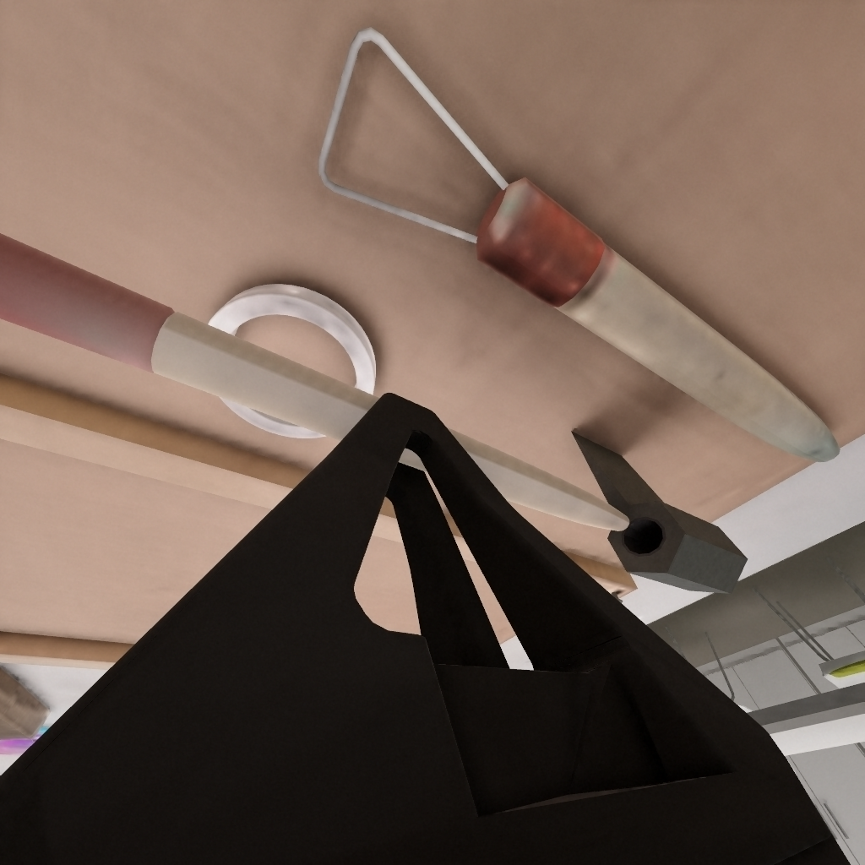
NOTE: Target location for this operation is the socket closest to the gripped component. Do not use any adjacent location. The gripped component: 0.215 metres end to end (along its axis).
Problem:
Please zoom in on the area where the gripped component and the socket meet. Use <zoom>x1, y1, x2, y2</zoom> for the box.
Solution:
<zoom>520, 450, 680, 610</zoom>
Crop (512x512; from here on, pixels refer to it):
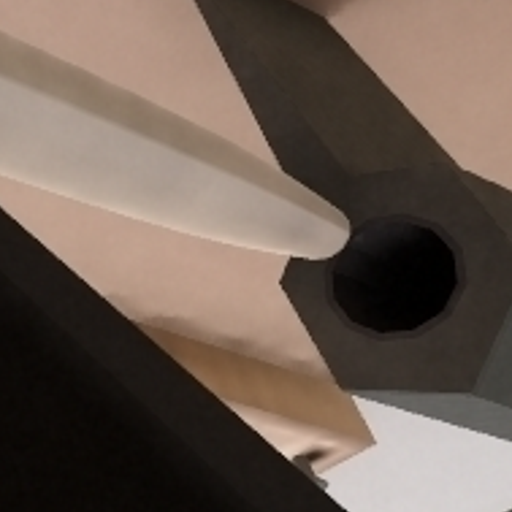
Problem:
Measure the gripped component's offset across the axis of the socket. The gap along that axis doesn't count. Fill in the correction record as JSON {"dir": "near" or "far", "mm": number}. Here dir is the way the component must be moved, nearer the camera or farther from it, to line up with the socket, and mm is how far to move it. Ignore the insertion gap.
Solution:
{"dir": "near", "mm": 7}
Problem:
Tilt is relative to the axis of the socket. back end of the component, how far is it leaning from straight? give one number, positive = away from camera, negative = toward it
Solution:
-3°
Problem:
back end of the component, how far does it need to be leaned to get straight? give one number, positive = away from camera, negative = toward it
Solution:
+3°
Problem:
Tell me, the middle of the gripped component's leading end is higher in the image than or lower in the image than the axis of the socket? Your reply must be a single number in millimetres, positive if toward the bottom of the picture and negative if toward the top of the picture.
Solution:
-2
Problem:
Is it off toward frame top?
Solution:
Yes
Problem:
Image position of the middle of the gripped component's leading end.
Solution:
x=326, y=235
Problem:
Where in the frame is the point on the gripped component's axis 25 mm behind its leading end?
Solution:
x=192, y=182
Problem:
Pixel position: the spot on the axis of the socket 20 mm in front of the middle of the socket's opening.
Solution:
x=275, y=234
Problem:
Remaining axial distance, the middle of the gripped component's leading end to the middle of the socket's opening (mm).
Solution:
3 mm
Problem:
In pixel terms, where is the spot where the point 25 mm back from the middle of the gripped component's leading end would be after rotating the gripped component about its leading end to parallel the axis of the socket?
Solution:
x=180, y=180
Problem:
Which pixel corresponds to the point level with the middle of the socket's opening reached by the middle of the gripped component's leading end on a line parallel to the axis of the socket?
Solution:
x=341, y=241
